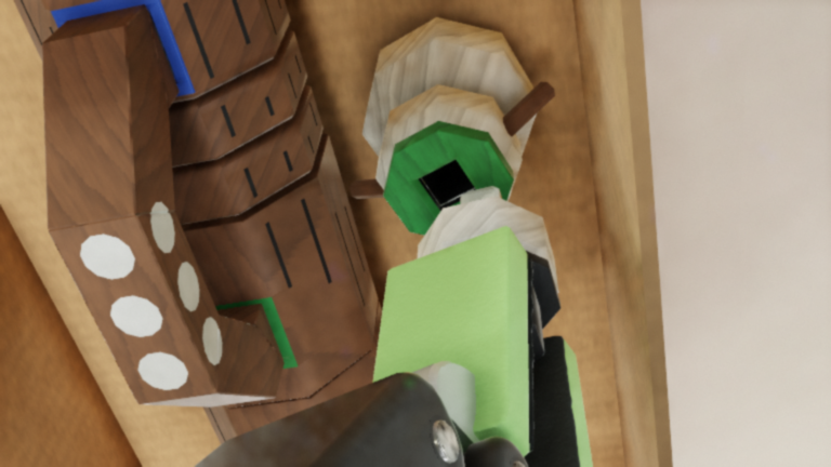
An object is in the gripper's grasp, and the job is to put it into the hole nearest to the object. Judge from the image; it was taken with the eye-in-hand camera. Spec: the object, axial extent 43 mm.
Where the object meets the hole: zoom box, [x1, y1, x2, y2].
[360, 70, 570, 280]
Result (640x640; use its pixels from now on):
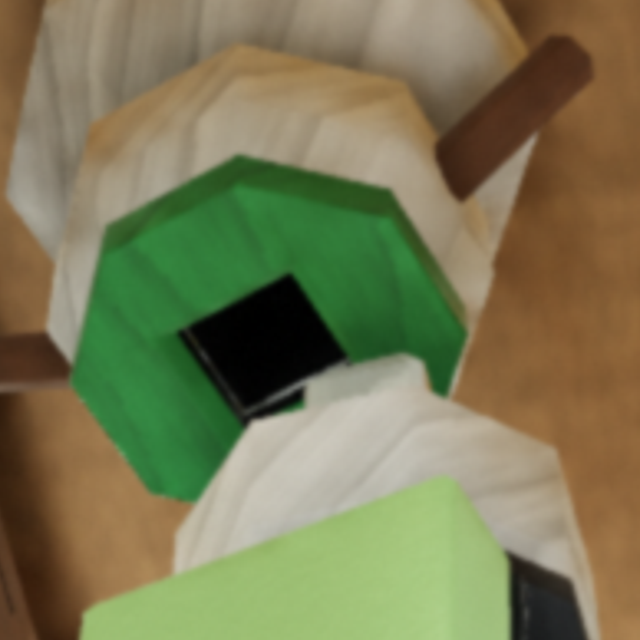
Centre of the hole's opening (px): [267, 362]
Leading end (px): [377, 391]
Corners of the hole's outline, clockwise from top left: [161, 338], [294, 269], [372, 385], [241, 450]
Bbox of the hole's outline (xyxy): [161, 269, 372, 450]
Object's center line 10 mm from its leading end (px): [380, 483]
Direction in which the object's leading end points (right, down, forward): [0.04, -0.62, 0.79]
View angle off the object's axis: 36°
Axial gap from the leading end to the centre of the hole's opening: 0.7 mm
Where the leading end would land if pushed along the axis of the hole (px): [376, 386]
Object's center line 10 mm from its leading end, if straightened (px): [381, 473]
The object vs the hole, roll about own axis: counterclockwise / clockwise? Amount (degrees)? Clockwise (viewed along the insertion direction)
14° clockwise
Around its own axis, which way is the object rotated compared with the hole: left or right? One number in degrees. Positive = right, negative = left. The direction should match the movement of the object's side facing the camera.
+14
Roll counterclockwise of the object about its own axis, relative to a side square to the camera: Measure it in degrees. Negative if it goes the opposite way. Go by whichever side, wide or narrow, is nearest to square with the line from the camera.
+13
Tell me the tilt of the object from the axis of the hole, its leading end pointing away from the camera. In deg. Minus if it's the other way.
-4
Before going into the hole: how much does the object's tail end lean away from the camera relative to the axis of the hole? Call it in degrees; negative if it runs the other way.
+4
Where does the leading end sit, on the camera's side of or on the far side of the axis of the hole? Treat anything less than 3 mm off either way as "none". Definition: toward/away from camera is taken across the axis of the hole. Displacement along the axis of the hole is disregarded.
none
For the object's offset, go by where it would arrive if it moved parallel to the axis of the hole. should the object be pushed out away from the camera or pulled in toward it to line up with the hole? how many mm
pulled in toward the camera, 2.1 mm
